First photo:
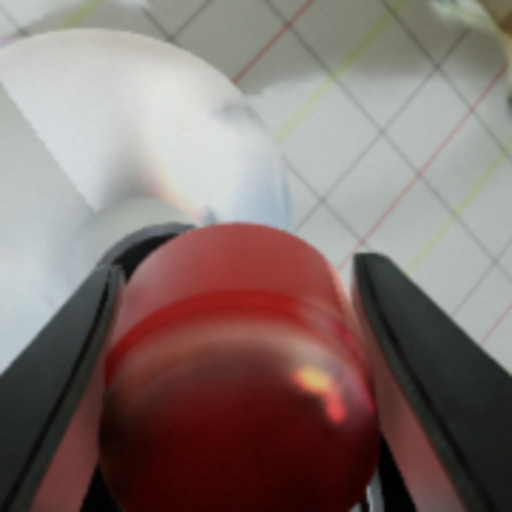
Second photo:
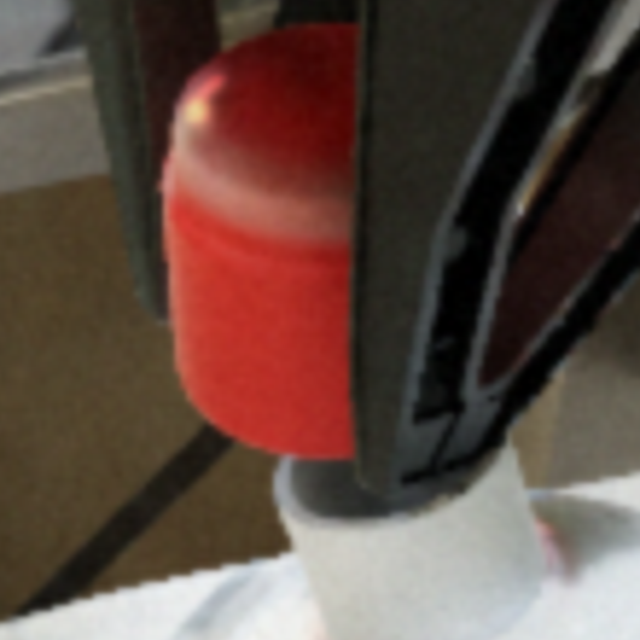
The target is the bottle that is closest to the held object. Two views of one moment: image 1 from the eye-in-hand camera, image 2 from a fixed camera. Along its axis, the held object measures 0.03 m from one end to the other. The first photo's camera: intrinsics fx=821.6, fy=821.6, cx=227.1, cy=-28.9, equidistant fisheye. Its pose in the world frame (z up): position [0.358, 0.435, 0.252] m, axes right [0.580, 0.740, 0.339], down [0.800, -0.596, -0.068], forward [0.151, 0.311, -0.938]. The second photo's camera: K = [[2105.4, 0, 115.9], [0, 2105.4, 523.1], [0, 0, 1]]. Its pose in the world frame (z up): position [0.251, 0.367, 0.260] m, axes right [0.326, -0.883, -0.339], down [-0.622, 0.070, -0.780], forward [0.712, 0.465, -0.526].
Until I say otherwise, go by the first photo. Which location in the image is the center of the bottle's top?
(169, 305)
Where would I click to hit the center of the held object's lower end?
(236, 325)
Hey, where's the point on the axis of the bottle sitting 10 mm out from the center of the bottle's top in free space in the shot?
(192, 331)
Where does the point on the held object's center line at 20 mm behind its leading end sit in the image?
(238, 410)
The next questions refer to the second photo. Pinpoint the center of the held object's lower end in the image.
(327, 360)
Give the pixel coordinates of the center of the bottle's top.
(387, 456)
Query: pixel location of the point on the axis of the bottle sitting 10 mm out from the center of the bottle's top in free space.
(357, 368)
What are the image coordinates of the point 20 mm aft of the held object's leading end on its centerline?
(325, 191)
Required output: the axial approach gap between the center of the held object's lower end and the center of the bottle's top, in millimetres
9 mm
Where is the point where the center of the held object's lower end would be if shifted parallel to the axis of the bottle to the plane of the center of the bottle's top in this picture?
(354, 435)
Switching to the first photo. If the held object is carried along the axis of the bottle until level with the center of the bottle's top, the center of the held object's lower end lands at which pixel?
(212, 303)
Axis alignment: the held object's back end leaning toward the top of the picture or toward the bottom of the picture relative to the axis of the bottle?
Down
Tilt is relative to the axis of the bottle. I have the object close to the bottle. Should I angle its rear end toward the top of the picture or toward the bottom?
Top
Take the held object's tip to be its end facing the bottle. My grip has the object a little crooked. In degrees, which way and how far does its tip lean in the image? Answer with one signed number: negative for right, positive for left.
-19.5°
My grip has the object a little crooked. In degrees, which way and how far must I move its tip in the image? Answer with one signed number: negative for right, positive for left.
19.5°
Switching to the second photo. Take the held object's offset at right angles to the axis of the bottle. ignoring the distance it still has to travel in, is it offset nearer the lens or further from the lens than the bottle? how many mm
further from the lens, 5 mm
